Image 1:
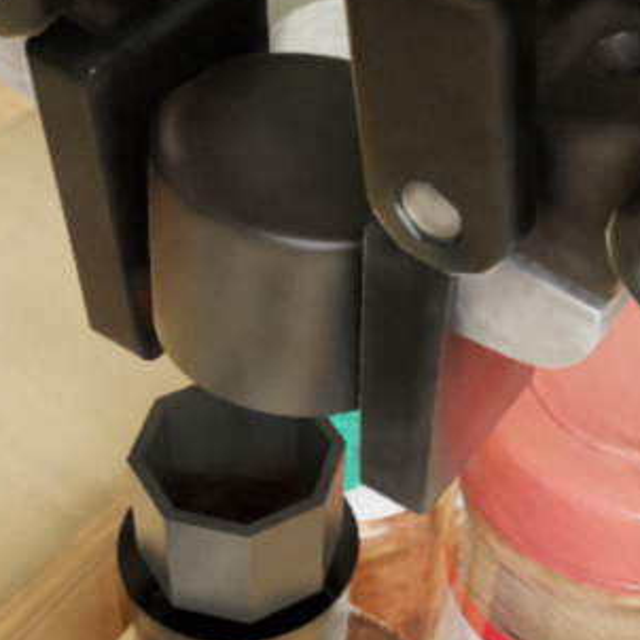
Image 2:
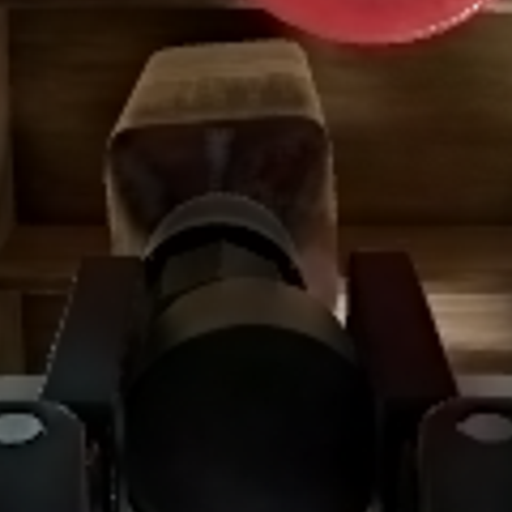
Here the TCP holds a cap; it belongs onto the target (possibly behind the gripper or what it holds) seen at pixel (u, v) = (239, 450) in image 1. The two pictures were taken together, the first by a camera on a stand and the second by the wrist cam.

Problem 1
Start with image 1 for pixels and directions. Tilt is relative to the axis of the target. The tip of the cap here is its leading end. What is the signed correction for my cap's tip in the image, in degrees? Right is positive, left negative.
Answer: 3.5°
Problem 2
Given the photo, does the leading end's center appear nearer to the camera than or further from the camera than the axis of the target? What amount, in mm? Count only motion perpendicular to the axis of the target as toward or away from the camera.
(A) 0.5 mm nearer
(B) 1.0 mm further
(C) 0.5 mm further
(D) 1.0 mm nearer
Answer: B
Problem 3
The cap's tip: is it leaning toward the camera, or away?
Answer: toward
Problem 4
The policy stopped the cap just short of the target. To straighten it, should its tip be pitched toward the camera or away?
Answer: Its tip should be pitched away from the camera.
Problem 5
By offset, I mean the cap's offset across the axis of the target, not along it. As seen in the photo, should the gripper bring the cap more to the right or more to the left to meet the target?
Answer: It should bring it more to the left.
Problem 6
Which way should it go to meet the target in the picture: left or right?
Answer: Left
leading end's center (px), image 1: (299, 315)
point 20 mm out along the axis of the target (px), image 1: (234, 314)
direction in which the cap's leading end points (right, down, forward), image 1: [-0.23, 0.68, 0.70]
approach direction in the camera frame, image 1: [-0.18, 0.63, 0.75]
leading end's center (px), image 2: (248, 386)
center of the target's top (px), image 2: (217, 355)
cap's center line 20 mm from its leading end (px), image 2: (249, 456)
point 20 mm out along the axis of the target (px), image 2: (213, 424)
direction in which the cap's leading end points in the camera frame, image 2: [-0.01, -0.10, 1.00]
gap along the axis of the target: 18.9 mm
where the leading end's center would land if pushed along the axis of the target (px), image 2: (248, 324)
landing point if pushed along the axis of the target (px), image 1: (297, 442)
